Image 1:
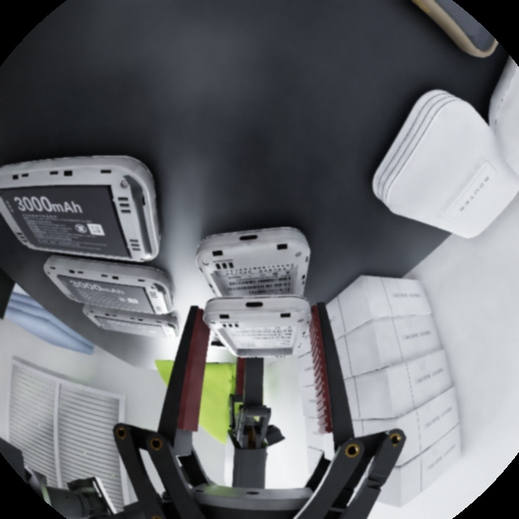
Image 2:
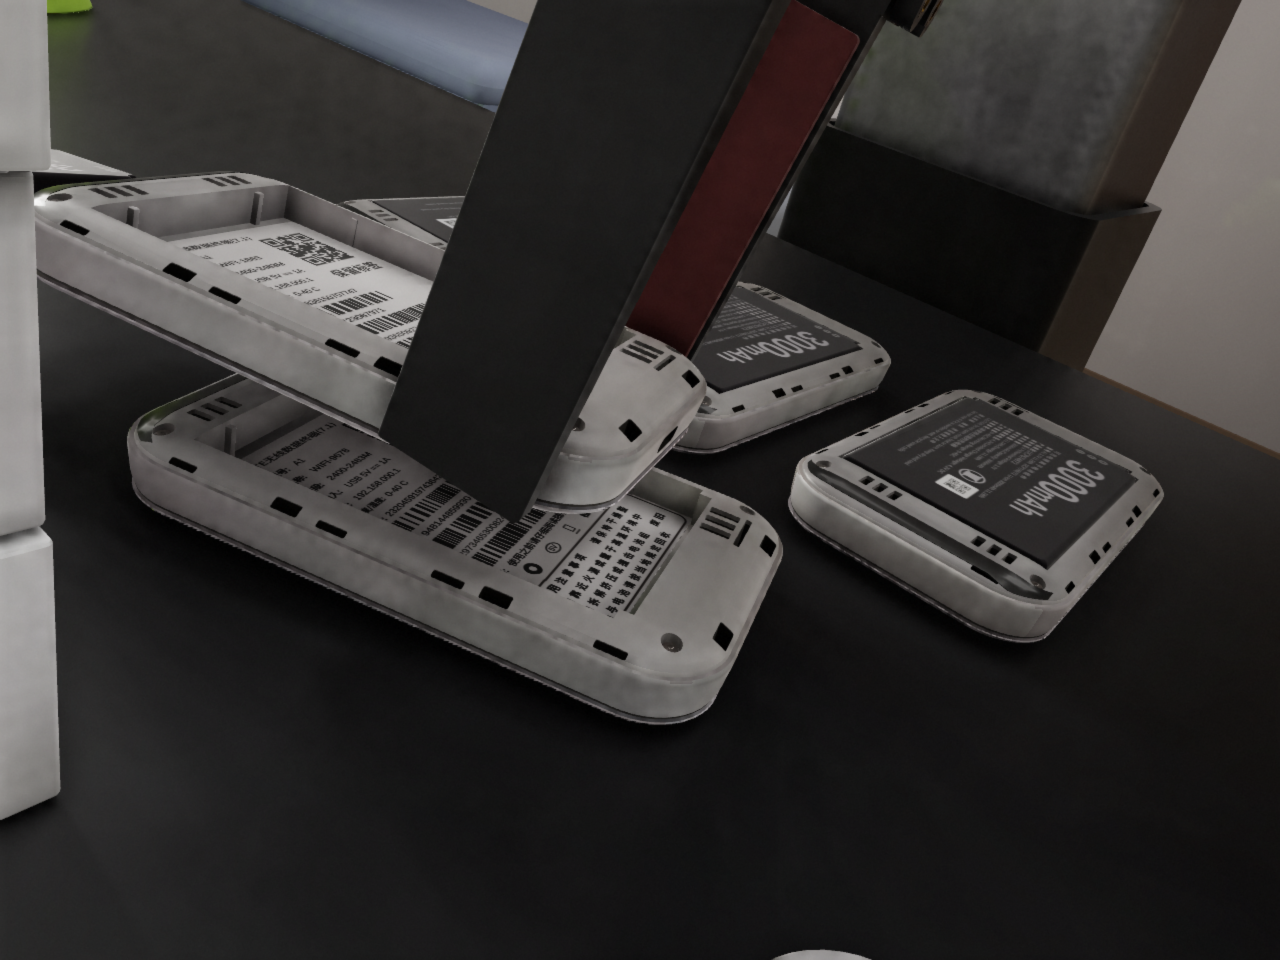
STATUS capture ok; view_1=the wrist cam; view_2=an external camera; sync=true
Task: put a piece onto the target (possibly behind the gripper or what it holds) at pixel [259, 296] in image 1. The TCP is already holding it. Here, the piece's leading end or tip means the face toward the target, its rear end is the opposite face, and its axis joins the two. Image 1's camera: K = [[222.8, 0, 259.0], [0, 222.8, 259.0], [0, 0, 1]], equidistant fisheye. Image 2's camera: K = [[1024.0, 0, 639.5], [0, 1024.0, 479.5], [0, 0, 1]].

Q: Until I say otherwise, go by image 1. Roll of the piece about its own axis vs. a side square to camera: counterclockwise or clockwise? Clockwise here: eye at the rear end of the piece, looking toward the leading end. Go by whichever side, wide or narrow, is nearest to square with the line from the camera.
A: counterclockwise

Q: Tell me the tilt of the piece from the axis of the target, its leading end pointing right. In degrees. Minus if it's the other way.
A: +3.4

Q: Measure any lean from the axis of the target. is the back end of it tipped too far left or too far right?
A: left

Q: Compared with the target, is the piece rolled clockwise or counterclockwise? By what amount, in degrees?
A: 0.8 degrees clockwise

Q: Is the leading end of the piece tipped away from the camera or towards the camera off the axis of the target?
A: away

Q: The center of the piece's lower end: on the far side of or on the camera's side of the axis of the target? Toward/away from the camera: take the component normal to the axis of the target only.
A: far side

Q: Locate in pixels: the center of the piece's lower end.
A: [261, 326]

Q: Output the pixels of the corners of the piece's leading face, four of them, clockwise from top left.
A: [202, 294], [309, 290], [296, 342], [235, 344]

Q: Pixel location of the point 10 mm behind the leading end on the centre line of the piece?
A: [261, 338]

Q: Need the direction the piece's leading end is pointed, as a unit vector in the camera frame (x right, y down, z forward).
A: [0.00, -0.80, 0.60]

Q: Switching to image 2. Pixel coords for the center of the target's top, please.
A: [477, 470]

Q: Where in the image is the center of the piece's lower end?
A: [376, 354]

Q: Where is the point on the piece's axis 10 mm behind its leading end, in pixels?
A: [387, 301]

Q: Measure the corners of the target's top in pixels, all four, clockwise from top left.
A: [113, 421], [322, 331], [784, 512], [703, 674]

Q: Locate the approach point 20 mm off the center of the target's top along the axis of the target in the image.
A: [497, 369]

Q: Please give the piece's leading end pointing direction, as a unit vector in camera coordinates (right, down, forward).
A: [-0.30, 0.86, 0.42]

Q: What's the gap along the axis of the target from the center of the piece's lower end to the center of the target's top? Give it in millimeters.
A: 13.6 mm

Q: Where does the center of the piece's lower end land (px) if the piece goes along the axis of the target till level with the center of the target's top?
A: [367, 422]

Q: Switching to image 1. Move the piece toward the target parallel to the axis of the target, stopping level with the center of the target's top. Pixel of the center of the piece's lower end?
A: [260, 309]

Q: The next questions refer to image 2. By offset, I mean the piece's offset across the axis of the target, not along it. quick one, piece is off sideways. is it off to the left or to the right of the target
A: to the left
